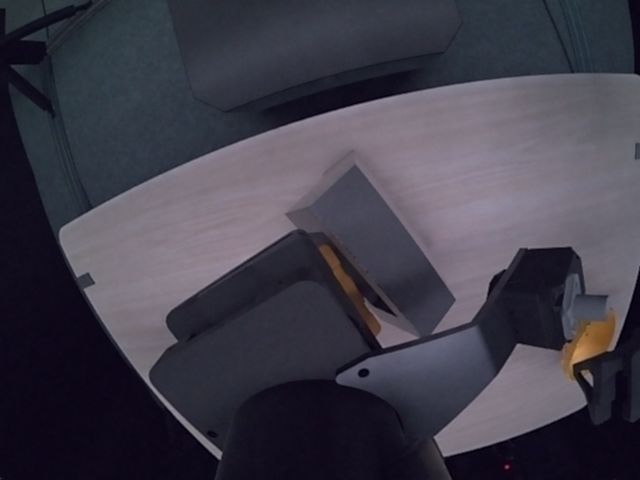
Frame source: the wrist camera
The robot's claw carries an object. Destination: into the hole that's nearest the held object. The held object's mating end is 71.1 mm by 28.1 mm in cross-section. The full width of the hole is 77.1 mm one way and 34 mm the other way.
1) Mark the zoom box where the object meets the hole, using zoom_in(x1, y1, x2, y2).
zoom_in(250, 170, 420, 340)
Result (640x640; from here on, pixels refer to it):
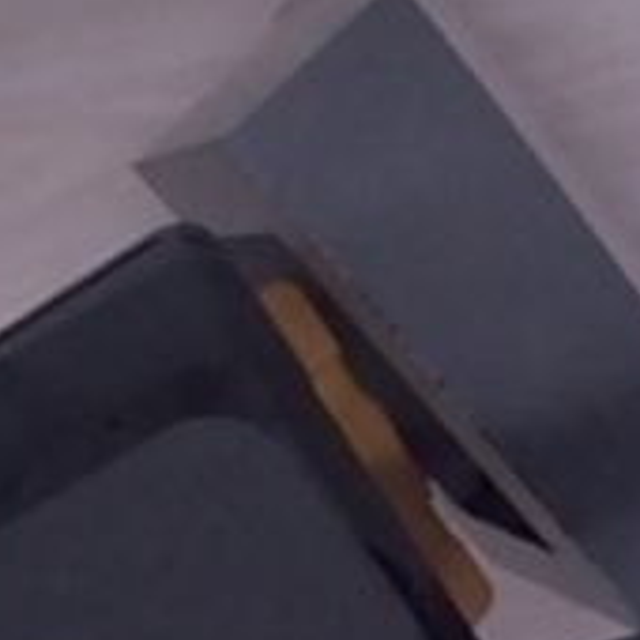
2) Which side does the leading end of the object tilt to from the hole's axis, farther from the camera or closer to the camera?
Farther
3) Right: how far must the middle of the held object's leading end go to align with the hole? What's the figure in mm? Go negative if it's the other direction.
-2.6
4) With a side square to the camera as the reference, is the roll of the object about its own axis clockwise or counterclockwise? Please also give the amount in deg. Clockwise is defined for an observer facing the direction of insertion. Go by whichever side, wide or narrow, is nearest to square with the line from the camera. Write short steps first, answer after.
Across its leading end, its midline runs from (253, 282) to (454, 588)
Square to the camera, that would run from (224, 305) to (497, 583)
So it's rolled about 24° clockwise
So: 24° clockwise
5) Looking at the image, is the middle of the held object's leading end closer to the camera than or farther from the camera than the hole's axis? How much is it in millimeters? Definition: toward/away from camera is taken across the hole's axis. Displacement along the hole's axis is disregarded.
Can't tell exactly from this view: somewhere between 3.0 mm closer and 10.0 mm farther. A closer look or another angle would help.
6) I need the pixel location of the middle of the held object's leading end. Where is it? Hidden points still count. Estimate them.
(360, 445)
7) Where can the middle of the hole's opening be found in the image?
(384, 396)
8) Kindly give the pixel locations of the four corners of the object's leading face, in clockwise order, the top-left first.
(214, 291), (297, 271), (504, 595), (408, 580)
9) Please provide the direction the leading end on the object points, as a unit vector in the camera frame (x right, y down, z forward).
[0.68, -0.55, 0.48]
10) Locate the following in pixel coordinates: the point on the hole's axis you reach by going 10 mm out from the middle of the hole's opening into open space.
(346, 438)
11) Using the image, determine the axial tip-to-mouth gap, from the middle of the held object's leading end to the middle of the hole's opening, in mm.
8.8
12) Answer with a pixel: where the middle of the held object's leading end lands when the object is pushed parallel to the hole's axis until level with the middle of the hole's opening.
(393, 408)
